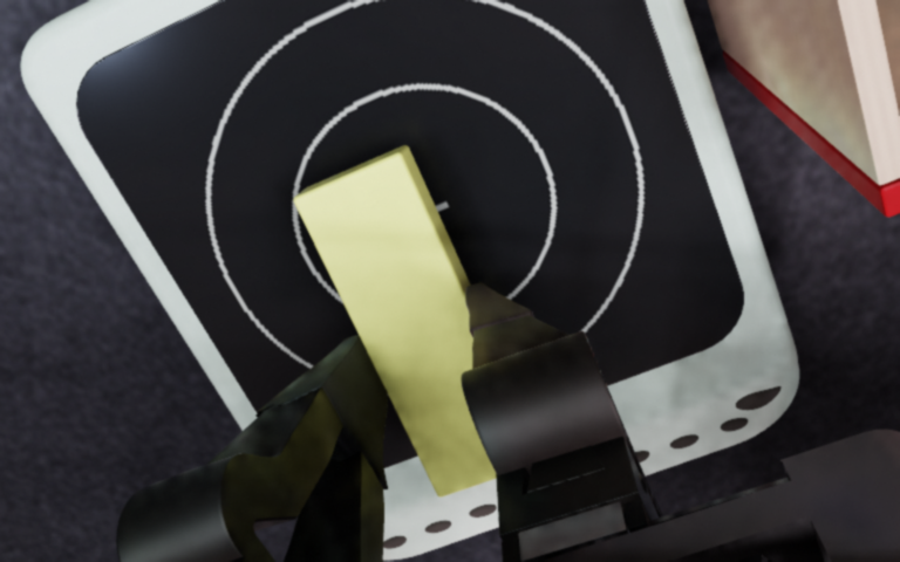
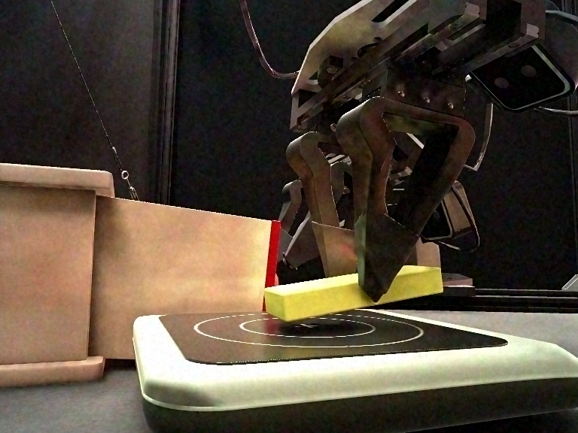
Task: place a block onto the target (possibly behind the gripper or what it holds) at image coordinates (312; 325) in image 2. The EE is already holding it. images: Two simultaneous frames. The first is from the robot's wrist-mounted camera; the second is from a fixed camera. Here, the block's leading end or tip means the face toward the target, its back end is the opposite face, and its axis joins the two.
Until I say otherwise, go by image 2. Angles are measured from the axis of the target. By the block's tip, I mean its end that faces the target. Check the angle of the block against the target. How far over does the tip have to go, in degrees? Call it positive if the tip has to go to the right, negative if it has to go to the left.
-7°
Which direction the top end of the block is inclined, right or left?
It is inclined to the left.
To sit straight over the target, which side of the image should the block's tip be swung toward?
Left
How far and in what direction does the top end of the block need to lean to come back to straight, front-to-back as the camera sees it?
5° away from the camera
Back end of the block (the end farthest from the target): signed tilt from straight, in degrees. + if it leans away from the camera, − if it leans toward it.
-5°
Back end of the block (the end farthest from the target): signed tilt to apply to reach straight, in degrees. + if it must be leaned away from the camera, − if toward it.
5°
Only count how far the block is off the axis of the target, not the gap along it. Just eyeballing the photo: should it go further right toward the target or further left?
It should go further left.
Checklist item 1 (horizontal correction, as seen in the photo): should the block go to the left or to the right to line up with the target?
Left
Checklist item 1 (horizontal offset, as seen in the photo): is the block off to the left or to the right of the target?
Right
